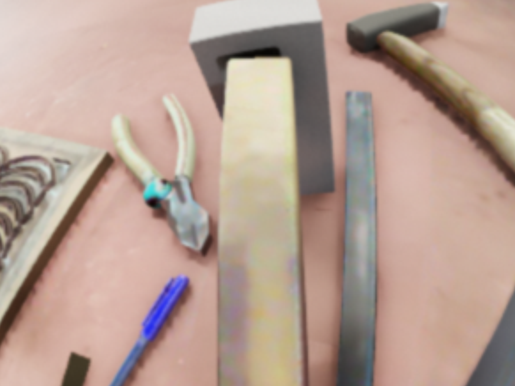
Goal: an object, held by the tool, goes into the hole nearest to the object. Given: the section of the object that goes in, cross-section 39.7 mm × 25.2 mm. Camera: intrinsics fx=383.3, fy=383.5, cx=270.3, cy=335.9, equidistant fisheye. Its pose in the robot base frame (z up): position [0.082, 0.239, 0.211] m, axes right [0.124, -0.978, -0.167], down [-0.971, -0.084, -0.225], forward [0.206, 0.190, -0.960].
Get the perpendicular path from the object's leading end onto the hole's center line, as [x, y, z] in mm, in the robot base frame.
[-0.4, 2.4, -3.6]
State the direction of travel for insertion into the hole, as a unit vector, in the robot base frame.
[0.99, 0.15, 0.00]
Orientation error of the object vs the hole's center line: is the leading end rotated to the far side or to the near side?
near side
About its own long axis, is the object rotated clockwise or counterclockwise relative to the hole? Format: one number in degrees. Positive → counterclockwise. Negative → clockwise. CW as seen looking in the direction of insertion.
-10
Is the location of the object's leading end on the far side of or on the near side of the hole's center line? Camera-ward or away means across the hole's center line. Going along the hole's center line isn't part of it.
near side
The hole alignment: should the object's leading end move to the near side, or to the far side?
far side
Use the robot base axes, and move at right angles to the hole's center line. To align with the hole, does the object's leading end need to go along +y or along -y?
+y
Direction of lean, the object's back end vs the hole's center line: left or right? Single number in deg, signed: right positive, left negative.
0
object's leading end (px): x=260, y=89
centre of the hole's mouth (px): x=256, y=86
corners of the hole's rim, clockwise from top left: x=214, y=57, x=278, y=46, x=292, y=113, x=238, y=120
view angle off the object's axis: 43°
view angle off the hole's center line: 39°
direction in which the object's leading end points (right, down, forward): [-0.02, -0.99, 0.17]
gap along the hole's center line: 7.7 mm
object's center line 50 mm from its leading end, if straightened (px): x=262, y=176
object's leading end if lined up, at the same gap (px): x=256, y=96
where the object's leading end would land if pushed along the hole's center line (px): x=260, y=79
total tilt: 4°
